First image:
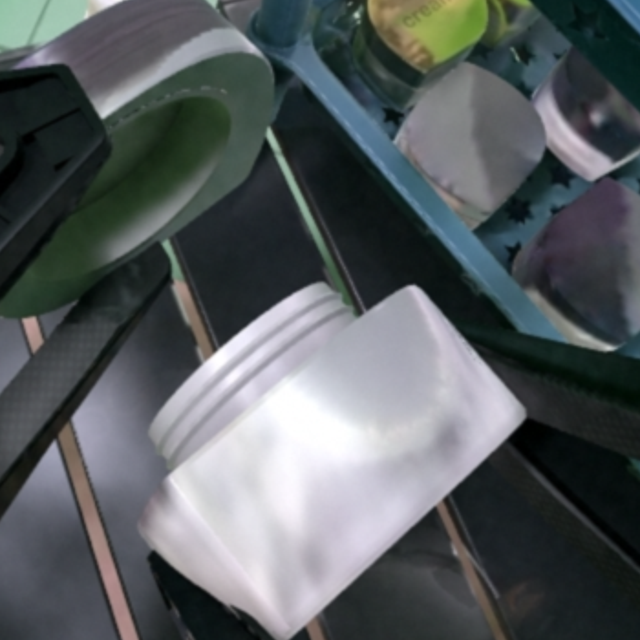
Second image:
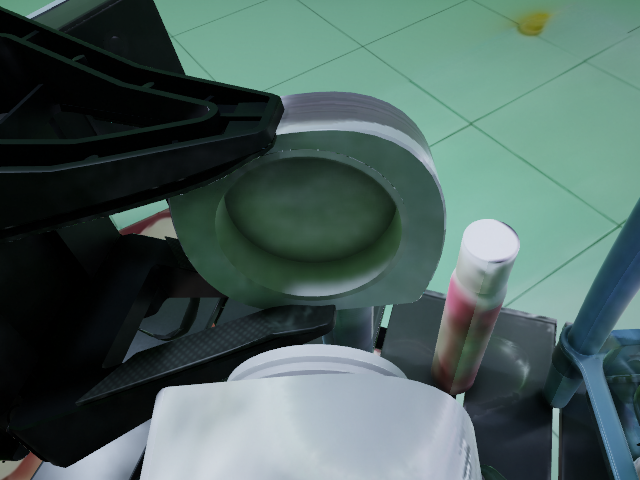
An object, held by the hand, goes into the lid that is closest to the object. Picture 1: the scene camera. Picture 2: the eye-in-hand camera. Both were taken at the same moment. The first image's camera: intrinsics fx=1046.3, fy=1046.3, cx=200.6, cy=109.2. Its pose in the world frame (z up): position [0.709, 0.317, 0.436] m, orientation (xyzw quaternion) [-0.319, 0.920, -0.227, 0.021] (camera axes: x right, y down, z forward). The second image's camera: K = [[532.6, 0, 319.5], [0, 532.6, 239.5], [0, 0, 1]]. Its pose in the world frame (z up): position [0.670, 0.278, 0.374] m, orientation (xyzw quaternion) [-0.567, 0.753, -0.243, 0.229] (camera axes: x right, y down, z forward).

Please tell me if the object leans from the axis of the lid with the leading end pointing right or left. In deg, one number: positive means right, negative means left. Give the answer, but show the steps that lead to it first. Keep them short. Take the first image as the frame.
Leading end at (240, 360)
30 mm back along its center line: (373, 523)
If it were straight, that would be at (373, 523)
The difference has a component of 0.3 px right
At about 7.06 px/mm, that's 0.3 / 7.06 = 0.0 mm
Its rear end leans asin(0.0 / 30) = 0° that way
So: 0
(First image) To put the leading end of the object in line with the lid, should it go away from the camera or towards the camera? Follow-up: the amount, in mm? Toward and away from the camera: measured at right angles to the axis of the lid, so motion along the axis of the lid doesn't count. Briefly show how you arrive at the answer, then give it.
The first image: leading end at (240, 360), lid at (131, 192)
The second image: leading end at (318, 395), lid at (308, 235)
Let g be the gap along the axis, d the offset away from the first image's camera, and s the offset to the right in the first image
s ≈ -3.4 mm
In the first image it looks 30.5 mm out along the axis: 0.92 g + 0.4 d = 30.5
In the second image it looks 30.8 mm out along the axis: 0.67 g + 0.68 d - 0.28 s = 30.8
Solving: g = 24.6 mm, d = 19.6 mm
So: towards, 19.6 mm
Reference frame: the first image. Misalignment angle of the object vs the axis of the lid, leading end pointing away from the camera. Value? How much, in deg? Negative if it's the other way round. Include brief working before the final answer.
If it were straight, the object would be seen about 77° from end-on
It's seen about 80° from end-on
Its rear end leans 80 - 77 = 3° away from the camera, so its leading end points towards the camera
So: -3
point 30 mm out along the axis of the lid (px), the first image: (260, 348)
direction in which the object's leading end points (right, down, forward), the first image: [-0.62, -0.69, 0.36]
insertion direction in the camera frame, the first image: [-0.61, -0.67, 0.42]
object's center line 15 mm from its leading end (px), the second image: (317, 474)
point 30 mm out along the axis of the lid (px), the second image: (299, 359)
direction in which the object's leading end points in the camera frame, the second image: [0.01, -0.72, 0.70]
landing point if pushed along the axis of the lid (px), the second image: (321, 297)
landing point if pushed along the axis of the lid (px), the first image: (144, 242)
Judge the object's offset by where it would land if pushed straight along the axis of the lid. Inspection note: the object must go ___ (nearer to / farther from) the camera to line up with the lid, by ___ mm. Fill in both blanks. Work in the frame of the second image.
Nearer to, 18.9 mm
